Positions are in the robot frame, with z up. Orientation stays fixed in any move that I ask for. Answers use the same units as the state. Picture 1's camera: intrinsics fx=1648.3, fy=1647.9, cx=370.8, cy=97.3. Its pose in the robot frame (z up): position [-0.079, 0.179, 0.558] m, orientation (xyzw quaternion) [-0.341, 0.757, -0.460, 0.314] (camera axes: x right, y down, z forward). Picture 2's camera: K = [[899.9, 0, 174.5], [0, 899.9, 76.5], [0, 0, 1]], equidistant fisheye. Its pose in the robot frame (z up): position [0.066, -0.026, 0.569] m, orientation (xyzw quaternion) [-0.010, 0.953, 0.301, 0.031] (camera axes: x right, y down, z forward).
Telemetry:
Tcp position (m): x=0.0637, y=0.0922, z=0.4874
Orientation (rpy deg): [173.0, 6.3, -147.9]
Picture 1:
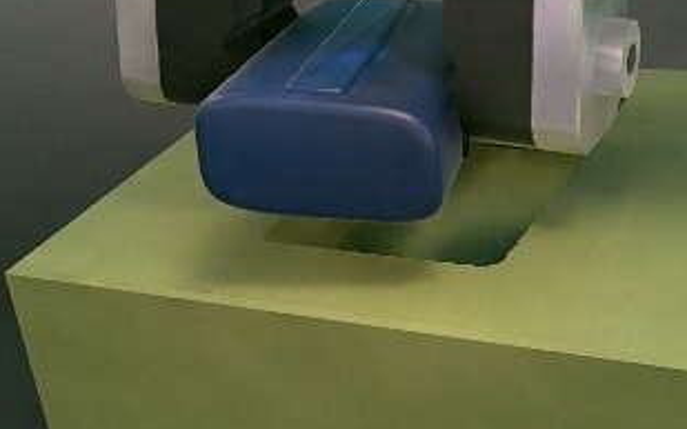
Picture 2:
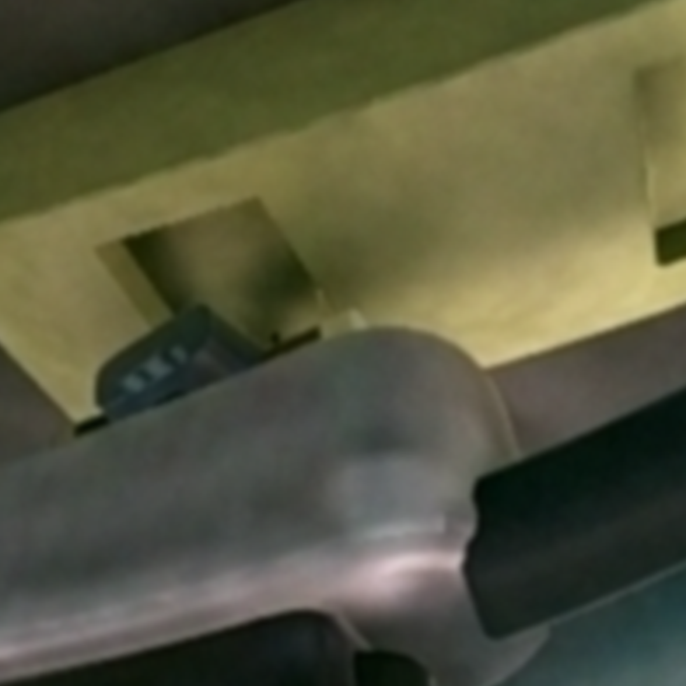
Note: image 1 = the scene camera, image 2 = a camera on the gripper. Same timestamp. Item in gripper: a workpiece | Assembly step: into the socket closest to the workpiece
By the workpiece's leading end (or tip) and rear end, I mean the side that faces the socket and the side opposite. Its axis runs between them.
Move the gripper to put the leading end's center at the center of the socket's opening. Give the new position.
x=0.0642, y=0.0799, z=0.4807
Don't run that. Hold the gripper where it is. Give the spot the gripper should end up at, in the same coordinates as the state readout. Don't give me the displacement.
x=0.0637, y=0.0922, z=0.4874
